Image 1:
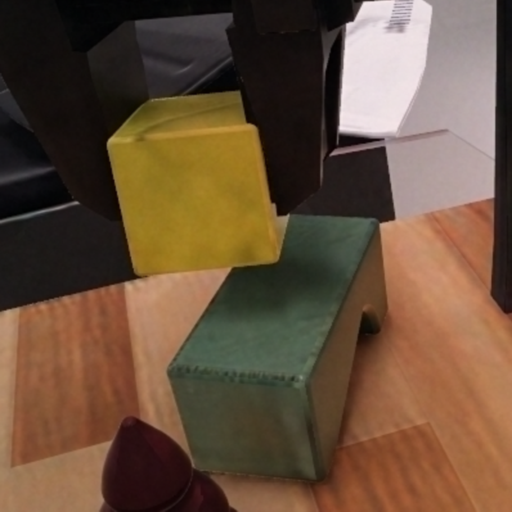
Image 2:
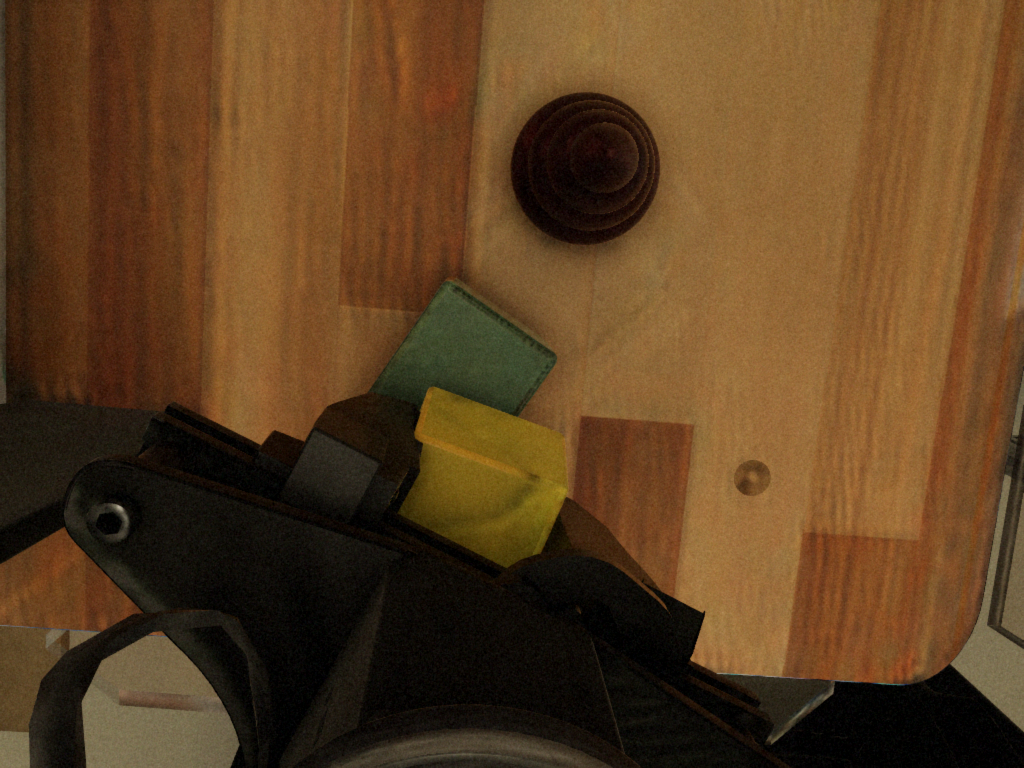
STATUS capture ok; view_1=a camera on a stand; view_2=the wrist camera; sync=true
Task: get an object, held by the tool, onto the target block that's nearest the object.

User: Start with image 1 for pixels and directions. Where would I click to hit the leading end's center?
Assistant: (218, 241)
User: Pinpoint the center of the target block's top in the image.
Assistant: (283, 283)
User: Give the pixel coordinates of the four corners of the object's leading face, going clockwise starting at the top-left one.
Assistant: (166, 222), (292, 209), (279, 264), (134, 278)
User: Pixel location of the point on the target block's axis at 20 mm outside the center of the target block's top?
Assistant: (269, 204)
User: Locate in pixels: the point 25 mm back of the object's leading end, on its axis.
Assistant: (195, 129)
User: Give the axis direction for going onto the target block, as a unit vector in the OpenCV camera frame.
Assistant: [0.07, 0.84, 0.54]
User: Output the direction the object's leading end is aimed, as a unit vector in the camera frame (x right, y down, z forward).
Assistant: [0.09, 0.90, 0.42]
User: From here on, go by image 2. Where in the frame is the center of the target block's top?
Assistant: (421, 436)
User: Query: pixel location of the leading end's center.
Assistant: (472, 472)
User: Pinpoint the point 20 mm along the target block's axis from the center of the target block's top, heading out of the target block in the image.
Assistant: (414, 458)
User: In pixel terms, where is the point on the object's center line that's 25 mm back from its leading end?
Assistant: (467, 526)
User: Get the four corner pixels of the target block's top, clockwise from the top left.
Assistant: (446, 278), (561, 358), (398, 586), (284, 512)
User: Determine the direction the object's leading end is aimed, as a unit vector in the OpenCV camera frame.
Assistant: [0.00, -0.29, 0.96]
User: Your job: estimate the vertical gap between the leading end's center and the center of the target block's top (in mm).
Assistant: 11.6 mm
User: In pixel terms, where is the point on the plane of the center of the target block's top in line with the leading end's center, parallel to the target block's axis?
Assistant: (473, 458)
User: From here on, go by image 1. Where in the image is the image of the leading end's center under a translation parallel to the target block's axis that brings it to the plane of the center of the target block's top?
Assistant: (228, 286)
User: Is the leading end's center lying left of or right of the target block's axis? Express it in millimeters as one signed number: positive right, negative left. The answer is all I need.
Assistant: -11.7
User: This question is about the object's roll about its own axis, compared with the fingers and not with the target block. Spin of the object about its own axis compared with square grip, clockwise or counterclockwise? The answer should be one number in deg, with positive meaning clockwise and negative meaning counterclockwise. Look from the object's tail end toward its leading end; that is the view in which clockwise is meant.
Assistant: -8
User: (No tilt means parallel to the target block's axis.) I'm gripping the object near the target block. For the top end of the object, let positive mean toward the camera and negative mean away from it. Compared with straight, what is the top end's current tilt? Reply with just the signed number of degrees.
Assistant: -8
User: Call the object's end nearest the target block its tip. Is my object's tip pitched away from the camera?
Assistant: No.
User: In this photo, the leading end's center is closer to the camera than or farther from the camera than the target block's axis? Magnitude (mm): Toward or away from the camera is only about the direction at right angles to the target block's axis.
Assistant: farther, 3.1 mm
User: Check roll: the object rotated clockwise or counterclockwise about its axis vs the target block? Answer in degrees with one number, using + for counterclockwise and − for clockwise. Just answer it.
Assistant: +14
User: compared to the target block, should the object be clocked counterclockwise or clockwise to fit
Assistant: clockwise
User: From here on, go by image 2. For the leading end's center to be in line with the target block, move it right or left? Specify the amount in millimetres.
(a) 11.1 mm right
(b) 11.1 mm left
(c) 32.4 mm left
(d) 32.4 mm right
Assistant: b
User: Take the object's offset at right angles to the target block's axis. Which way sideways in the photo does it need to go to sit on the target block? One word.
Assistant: left
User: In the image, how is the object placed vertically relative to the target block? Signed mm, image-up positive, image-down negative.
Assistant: -4.9 mm
